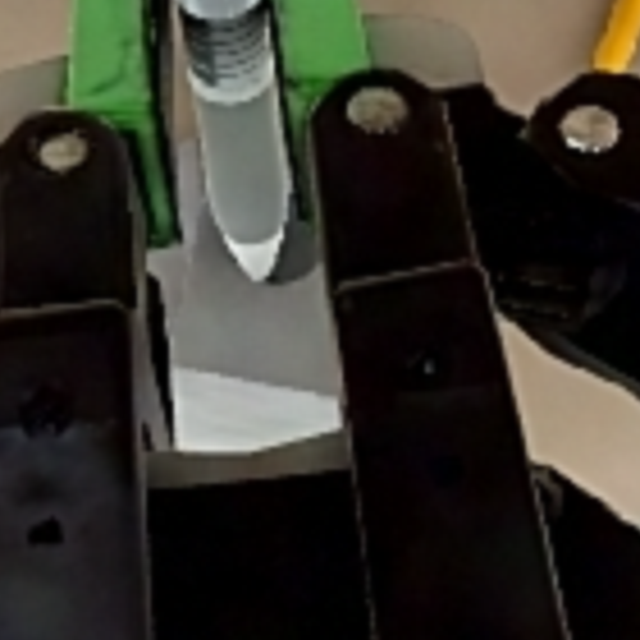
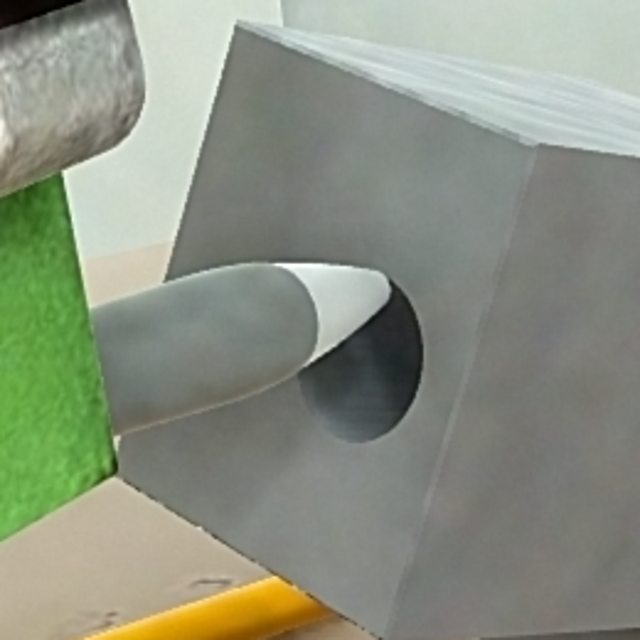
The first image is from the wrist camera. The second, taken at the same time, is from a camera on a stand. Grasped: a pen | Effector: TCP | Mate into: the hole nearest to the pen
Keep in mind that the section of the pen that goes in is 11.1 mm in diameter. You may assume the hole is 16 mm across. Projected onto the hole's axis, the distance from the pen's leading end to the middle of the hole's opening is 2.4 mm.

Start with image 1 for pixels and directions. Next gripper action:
Tilt the pen's rear end 13 degrees right and 8 degrees closer to the camera, pivoting on its leading end. Shift the pen 7.4 mm farther from the camera. Then push it straight in.
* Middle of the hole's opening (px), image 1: (276, 236)
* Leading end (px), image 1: (259, 271)
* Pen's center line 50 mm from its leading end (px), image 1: (231, 72)
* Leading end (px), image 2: (375, 288)
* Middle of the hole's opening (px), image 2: (358, 356)
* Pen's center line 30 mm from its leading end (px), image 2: (171, 351)
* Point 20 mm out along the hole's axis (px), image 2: (201, 349)
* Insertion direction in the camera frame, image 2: [0.70, 0.05, 0.71]
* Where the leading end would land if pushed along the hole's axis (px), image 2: (393, 289)
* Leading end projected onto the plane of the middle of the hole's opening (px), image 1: (257, 276)
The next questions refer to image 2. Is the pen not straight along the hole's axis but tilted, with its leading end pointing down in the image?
No
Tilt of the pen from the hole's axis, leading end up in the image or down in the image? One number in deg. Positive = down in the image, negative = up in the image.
-12
